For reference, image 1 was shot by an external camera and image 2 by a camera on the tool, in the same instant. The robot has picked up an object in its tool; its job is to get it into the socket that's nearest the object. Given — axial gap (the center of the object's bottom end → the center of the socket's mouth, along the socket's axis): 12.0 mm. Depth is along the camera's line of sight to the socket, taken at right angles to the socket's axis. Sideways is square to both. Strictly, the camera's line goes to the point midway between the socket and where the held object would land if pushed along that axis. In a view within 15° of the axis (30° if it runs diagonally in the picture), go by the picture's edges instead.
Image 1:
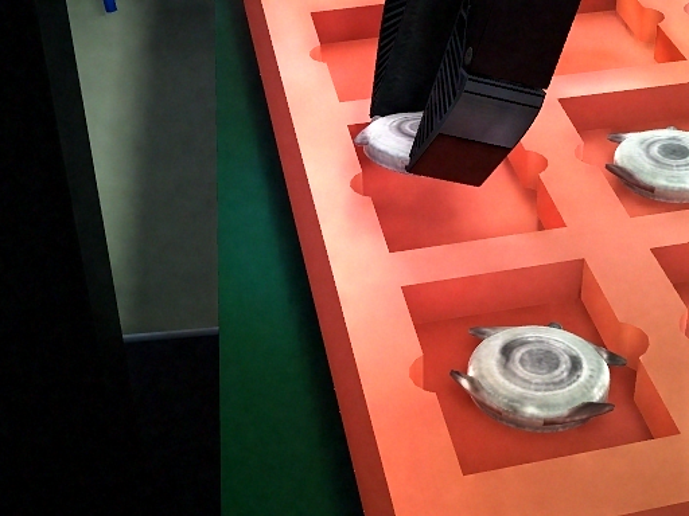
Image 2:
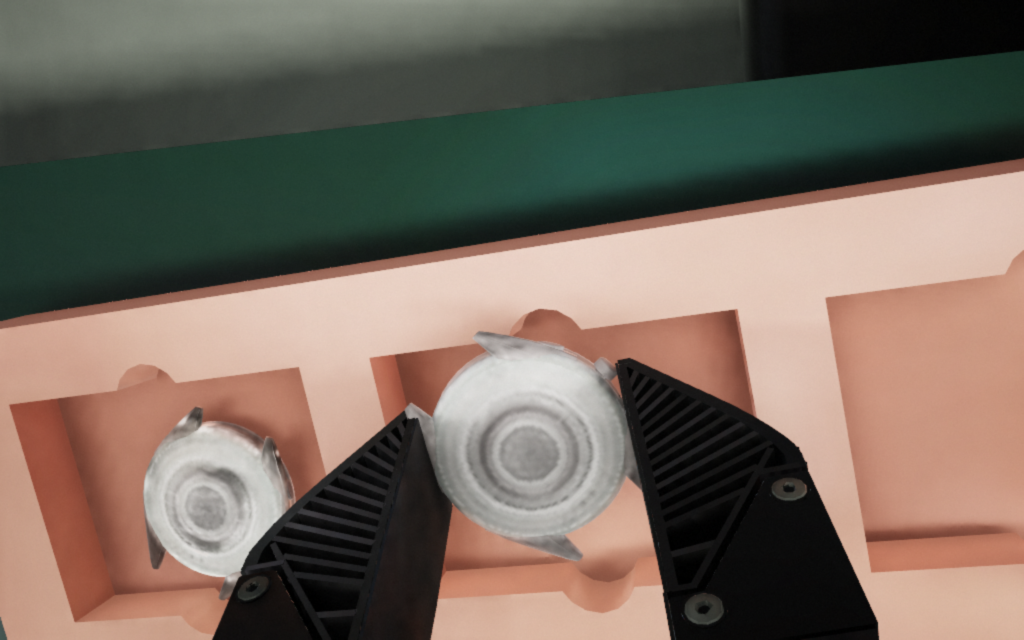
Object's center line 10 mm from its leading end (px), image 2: [529, 453]
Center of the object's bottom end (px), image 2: [531, 434]
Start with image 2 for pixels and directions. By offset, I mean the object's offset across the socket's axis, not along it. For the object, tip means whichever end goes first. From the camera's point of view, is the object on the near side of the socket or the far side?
The near side.
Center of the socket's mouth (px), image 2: [570, 463]
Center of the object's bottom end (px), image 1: [423, 156]
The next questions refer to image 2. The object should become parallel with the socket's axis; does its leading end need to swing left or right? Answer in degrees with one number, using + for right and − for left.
10
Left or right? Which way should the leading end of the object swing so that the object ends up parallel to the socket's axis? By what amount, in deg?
Right, 10°
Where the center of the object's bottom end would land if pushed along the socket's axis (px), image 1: [423, 185]
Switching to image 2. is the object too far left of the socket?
yes
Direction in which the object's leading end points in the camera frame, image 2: [0.06, -0.23, 0.97]
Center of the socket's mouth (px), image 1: [450, 174]
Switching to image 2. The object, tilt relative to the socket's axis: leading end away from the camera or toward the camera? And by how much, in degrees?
Toward, 1°
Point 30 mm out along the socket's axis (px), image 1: [451, 99]
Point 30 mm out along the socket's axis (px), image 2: [549, 511]
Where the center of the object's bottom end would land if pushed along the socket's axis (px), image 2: [540, 420]
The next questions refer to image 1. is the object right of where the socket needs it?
no
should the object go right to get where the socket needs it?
yes
